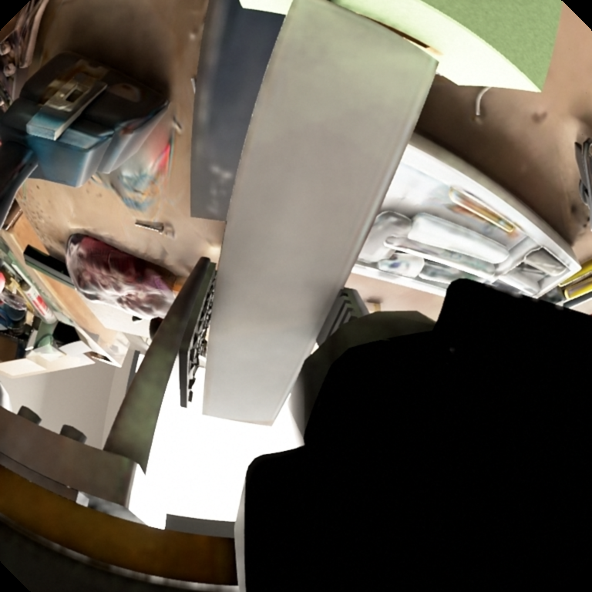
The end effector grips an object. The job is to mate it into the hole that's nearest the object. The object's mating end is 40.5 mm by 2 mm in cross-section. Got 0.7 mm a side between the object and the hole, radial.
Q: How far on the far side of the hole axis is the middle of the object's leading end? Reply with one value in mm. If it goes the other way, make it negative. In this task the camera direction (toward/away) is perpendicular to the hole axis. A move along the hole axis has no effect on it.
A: -2.1
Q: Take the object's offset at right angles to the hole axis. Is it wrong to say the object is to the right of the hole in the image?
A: No
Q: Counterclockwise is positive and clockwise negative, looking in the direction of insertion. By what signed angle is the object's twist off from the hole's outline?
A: -6°
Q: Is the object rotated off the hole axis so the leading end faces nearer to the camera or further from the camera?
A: further
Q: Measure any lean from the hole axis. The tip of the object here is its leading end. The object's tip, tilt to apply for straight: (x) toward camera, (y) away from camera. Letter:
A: x
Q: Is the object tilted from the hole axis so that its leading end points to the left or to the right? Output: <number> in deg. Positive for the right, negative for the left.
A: 1
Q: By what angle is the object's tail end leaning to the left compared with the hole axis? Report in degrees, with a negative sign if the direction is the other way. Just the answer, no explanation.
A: 1
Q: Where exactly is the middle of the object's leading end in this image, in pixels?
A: (375, 21)
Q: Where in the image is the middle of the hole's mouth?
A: (355, 15)
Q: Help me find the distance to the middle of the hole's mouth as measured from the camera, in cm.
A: 8.1 cm
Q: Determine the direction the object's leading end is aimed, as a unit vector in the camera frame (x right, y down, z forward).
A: [0.28, -0.78, -0.56]
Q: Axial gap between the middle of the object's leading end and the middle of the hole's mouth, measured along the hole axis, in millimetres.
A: 0.8 mm
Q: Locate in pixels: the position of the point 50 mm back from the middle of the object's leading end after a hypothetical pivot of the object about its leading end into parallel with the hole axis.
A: (318, 192)
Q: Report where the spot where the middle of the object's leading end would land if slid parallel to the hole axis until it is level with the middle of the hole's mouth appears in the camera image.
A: (376, 18)
